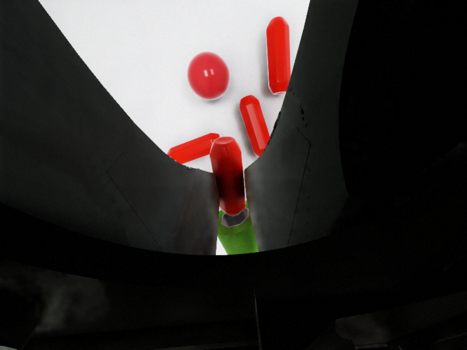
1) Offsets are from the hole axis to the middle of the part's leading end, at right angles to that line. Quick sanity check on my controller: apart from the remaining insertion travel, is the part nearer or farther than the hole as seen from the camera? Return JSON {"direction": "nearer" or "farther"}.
{"direction": "farther"}

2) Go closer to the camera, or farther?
Closer.

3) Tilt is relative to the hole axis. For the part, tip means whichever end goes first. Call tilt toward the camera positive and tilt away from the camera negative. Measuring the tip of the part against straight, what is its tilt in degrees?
-13°

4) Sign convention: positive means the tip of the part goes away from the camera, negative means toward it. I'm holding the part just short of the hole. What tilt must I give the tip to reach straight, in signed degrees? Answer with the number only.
-13

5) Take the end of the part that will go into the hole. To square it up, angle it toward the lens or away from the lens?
Toward the lens

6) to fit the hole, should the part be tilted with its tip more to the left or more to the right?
right

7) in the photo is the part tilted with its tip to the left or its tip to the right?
left

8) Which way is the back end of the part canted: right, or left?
It's canted right.
